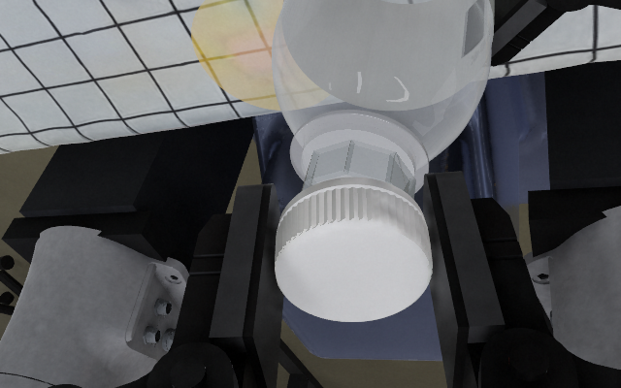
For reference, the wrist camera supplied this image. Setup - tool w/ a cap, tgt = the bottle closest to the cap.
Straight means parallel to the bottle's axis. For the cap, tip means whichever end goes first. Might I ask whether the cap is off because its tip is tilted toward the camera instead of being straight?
No
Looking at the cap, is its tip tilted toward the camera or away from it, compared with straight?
away
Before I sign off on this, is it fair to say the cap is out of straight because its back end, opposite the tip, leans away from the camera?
No
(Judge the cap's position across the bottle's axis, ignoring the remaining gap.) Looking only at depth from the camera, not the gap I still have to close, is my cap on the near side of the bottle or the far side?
It's on the near side.
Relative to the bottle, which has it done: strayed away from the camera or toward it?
toward
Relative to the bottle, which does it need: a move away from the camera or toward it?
away
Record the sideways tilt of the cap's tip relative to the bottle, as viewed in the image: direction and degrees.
Left, 9°
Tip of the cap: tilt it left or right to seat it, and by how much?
Right by 9°
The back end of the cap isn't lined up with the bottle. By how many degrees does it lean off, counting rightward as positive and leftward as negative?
+9°
